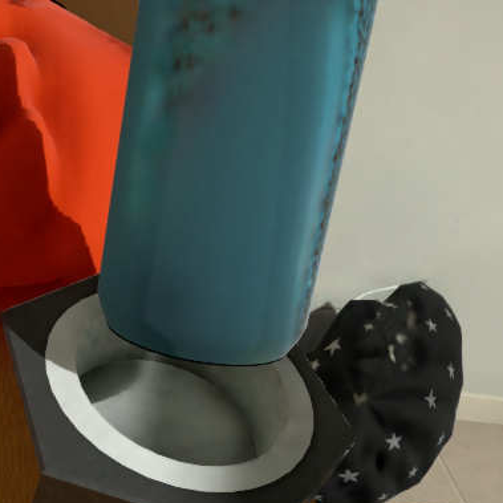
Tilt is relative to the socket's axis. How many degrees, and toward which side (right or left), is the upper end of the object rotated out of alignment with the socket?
13° to the left
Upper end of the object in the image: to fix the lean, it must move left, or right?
right
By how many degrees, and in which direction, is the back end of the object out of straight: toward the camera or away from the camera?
18°, away from the camera
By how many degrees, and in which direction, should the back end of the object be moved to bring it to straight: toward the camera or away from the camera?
18°, toward the camera
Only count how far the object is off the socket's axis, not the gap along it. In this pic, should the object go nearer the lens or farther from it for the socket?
Nearer
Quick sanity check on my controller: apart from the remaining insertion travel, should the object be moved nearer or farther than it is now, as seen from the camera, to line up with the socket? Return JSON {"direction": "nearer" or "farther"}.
{"direction": "nearer"}
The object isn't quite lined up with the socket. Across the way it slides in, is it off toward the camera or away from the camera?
away
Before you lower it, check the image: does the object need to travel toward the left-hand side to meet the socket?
No
